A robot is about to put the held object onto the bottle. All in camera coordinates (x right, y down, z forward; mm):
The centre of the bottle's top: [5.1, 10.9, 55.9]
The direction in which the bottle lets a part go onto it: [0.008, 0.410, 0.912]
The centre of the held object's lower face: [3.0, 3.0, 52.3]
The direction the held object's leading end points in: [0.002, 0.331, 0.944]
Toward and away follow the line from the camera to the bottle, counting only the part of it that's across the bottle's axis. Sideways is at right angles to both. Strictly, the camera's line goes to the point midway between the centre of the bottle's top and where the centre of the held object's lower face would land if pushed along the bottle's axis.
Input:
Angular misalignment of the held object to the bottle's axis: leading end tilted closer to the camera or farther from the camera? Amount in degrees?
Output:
Farther, 5°

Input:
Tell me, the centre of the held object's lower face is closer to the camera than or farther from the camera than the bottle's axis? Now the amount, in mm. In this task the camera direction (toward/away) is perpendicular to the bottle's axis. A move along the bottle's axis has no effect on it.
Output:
Farther, 5 mm

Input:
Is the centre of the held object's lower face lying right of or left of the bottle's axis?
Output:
Left

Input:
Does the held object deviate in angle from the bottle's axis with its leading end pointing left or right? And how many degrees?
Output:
Left, 1°
